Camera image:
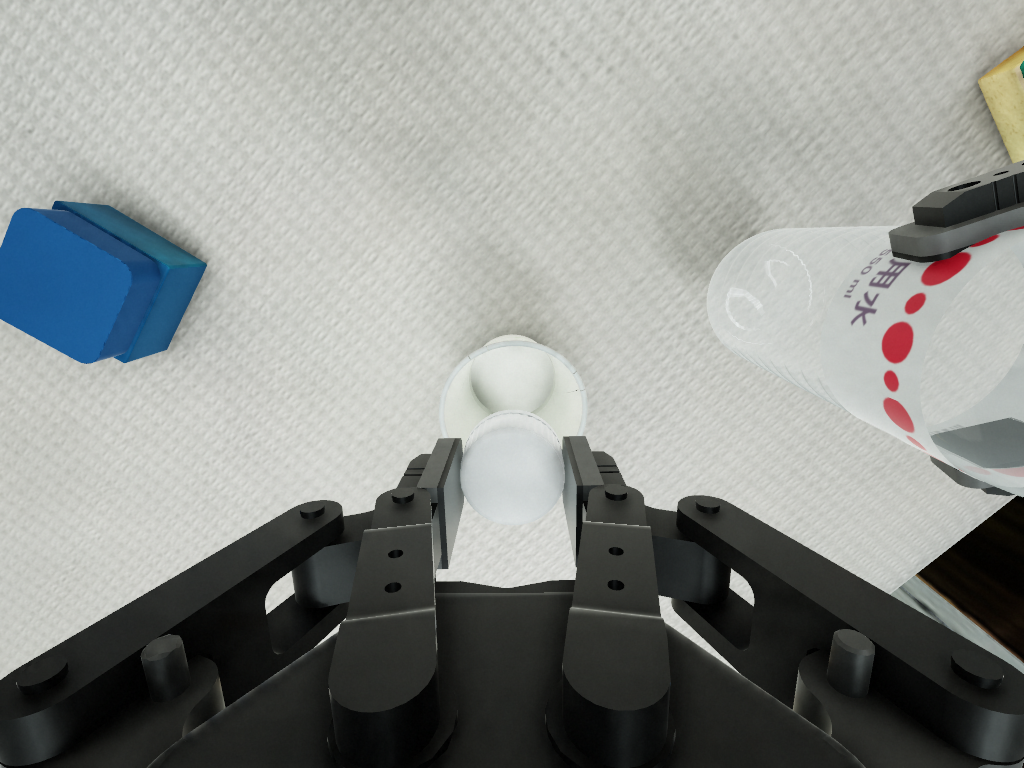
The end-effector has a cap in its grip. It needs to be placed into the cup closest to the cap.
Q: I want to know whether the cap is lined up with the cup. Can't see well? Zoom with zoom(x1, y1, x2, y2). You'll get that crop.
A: zoom(340, 230, 680, 570)
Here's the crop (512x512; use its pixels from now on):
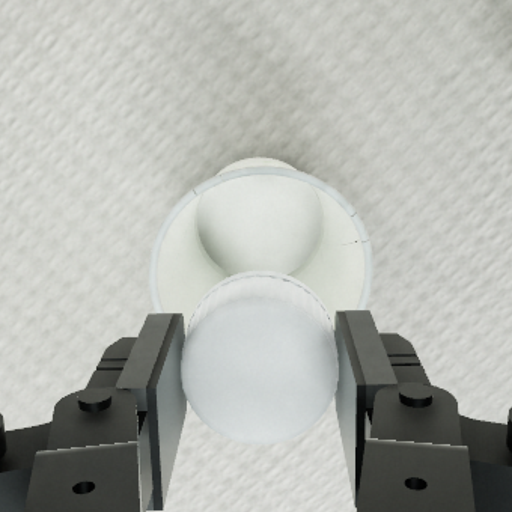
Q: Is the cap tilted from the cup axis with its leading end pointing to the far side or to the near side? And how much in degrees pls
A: 2.4° to the far side
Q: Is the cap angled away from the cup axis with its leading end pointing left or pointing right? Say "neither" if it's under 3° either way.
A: neither
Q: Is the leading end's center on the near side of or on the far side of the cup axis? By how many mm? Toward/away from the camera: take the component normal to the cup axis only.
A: 13.6 mm to the near side
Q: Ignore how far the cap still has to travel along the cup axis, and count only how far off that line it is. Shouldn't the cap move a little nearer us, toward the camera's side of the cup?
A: No
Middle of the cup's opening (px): x=263, y=280
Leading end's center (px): x=260, y=341
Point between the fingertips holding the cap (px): x=259, y=369
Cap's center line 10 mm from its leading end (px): x=260, y=358
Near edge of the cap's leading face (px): x=258, y=270
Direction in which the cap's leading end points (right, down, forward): [0.02, -0.23, 0.97]
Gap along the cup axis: 79.8 mm
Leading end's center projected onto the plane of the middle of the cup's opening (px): x=258, y=239
